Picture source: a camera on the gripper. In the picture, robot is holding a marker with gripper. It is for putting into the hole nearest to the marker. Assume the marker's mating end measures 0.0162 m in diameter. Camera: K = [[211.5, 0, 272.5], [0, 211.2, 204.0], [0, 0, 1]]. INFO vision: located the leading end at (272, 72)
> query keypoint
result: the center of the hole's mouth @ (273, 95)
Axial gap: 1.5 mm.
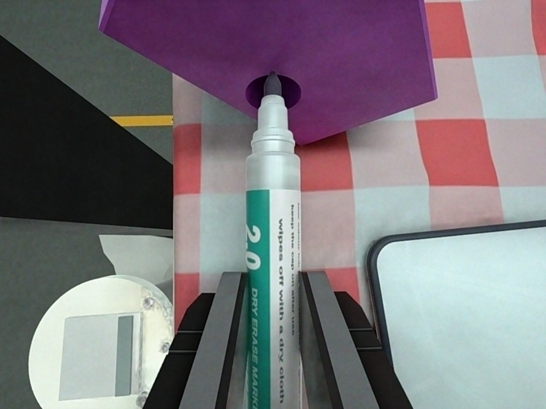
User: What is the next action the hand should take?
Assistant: Swing the marker's tail end 8 degrees toward the camera, pivoting on its leading end. Shift the marker 12.9 mm away from the camera. Then slide it straight in.
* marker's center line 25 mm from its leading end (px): (273, 154)
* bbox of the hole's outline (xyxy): [245, 74, 301, 112]
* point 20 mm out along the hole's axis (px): (274, 147)
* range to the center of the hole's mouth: 8.6 cm
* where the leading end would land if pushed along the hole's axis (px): (272, 67)
